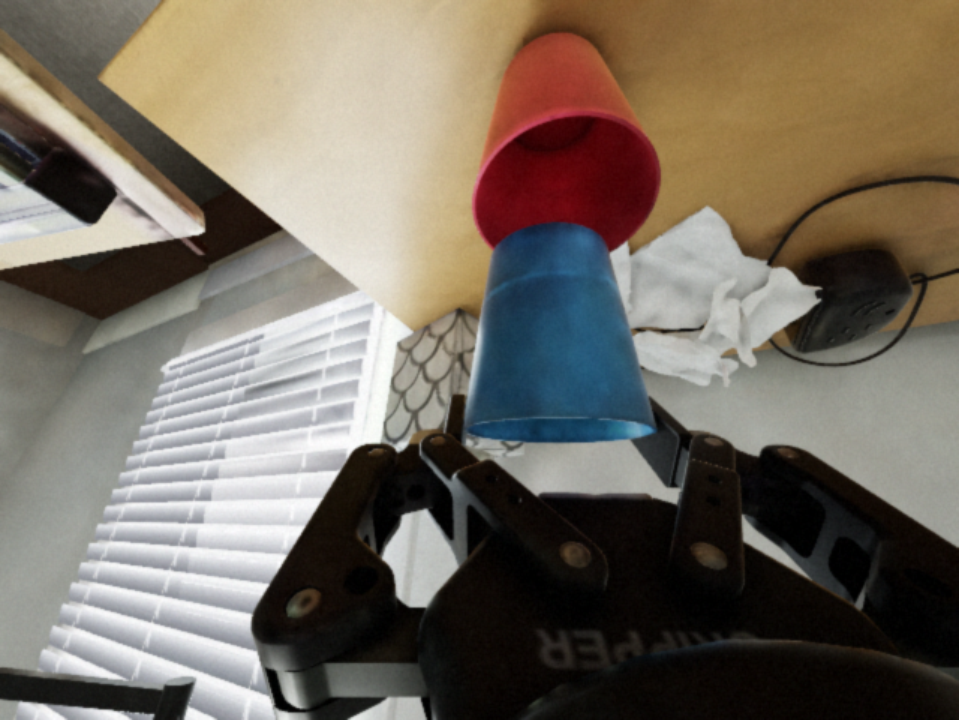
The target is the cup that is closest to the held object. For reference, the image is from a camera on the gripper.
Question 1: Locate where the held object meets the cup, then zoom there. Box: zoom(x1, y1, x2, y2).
zoom(350, 0, 940, 590)
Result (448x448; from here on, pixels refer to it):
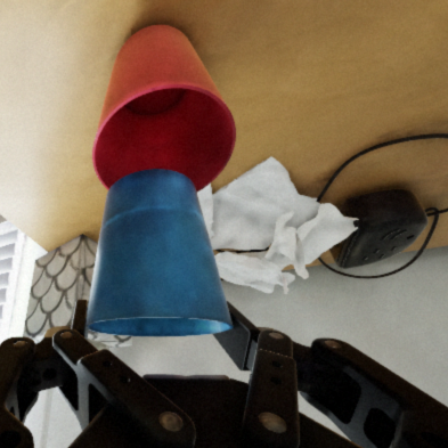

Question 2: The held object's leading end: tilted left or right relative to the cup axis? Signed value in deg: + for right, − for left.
1

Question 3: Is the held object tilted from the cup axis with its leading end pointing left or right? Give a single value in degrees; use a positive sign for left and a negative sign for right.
-1

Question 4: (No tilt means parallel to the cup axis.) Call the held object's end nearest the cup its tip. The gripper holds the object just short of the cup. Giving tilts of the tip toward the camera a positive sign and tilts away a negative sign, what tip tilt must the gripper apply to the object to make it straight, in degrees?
-8°

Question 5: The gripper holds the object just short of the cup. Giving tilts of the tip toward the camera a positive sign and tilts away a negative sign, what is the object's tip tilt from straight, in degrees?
+8°

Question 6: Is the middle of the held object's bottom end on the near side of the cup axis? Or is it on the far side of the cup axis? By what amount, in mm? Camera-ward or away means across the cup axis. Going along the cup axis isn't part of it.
far side, 26.5 mm
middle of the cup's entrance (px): (160, 158)
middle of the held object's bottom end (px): (149, 198)
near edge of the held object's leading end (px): (146, 168)
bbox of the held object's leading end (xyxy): [106, 168, 196, 220]
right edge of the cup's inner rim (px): (232, 145)
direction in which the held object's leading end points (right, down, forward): [0.03, -0.95, 0.33]
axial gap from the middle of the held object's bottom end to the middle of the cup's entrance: 4.2 mm
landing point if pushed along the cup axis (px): (149, 193)
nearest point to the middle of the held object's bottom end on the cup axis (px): (161, 163)
